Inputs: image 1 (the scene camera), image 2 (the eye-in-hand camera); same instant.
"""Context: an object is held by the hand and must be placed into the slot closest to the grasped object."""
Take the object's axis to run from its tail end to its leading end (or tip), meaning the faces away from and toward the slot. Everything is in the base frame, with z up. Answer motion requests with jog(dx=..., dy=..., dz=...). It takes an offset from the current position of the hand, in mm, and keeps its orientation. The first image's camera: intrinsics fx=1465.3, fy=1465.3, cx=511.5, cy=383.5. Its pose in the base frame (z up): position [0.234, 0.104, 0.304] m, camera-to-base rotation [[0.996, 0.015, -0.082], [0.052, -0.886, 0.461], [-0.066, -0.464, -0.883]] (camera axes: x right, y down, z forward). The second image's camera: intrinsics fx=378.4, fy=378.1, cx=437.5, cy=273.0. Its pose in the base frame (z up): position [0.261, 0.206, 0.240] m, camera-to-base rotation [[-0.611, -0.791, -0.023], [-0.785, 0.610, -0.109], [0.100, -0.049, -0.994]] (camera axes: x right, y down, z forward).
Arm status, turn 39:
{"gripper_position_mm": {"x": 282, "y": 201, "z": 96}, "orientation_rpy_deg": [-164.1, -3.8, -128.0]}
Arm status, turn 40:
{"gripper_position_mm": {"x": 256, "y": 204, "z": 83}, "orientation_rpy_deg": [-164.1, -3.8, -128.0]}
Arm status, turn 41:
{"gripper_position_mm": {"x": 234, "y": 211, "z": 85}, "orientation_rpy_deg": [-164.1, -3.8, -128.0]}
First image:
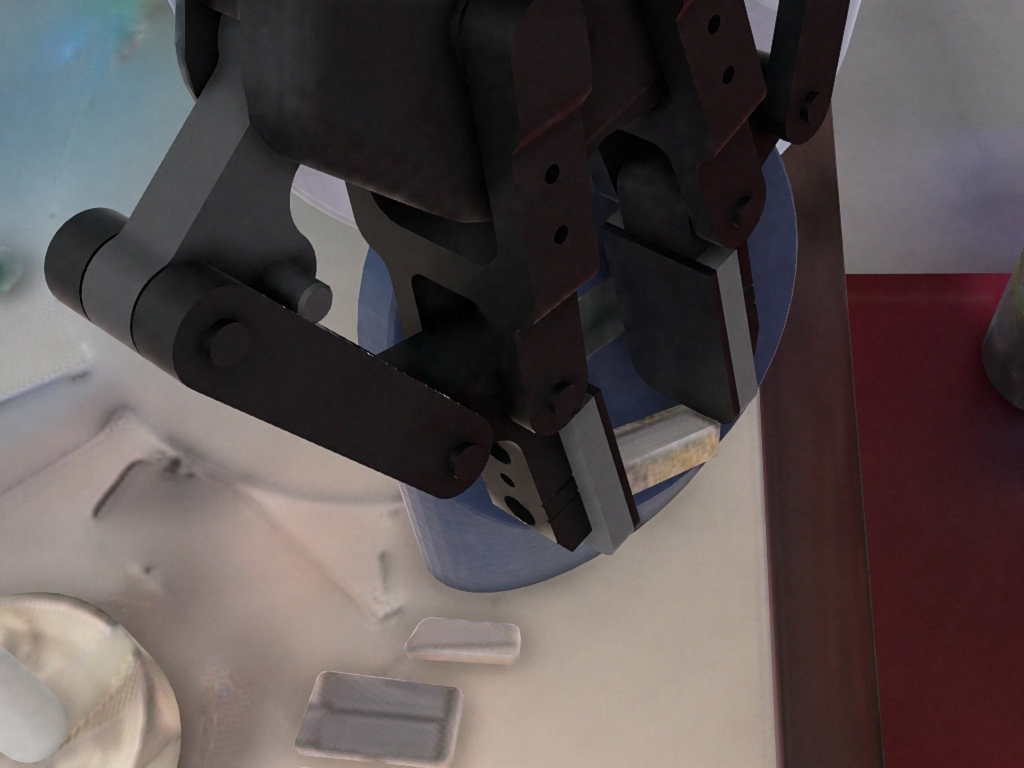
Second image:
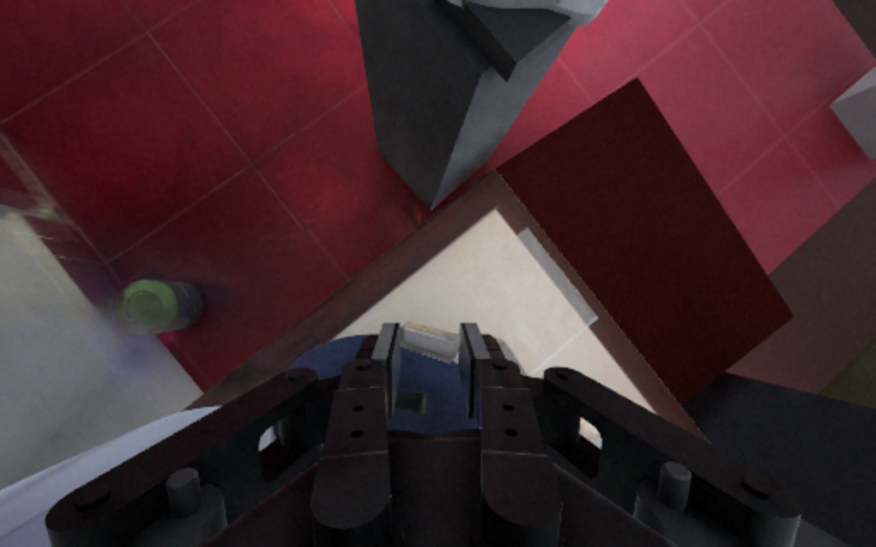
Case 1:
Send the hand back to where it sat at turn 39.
jog(dx=48, dy=-10, dz=11)

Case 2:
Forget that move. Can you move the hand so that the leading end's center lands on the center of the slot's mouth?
jog(dx=-3, dy=25, dz=1)
